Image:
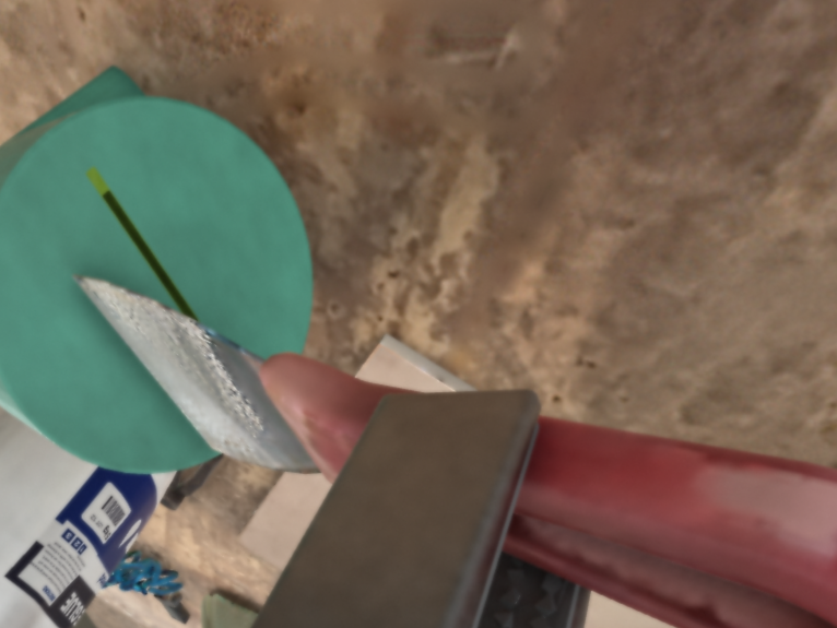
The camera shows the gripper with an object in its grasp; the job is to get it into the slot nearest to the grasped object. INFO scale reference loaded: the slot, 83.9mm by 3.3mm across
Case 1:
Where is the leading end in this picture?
x=149, y=370

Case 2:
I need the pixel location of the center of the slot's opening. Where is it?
x=177, y=297

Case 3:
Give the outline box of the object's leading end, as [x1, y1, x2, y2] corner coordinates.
[72, 274, 214, 449]

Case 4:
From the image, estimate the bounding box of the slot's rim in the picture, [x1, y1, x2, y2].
[106, 191, 234, 382]

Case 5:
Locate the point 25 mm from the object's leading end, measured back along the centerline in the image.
x=183, y=381

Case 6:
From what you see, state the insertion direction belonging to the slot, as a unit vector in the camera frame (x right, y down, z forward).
[-0.64, -0.19, 0.75]

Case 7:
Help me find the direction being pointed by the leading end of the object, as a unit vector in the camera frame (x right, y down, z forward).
[-0.59, -0.17, 0.79]

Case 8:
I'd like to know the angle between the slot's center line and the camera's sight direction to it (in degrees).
30

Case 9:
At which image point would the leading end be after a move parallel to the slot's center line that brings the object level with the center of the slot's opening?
x=145, y=368

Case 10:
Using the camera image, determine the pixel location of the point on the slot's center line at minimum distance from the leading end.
x=182, y=297

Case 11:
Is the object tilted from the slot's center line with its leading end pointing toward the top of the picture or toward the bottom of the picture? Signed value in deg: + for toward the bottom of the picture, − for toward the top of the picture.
1

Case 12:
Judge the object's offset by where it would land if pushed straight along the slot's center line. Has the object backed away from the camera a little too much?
No

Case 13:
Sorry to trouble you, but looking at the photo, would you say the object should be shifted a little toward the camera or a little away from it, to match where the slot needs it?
away

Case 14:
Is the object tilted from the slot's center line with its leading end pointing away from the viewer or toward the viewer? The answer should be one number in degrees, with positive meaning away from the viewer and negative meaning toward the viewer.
3

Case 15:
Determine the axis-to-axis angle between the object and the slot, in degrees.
4
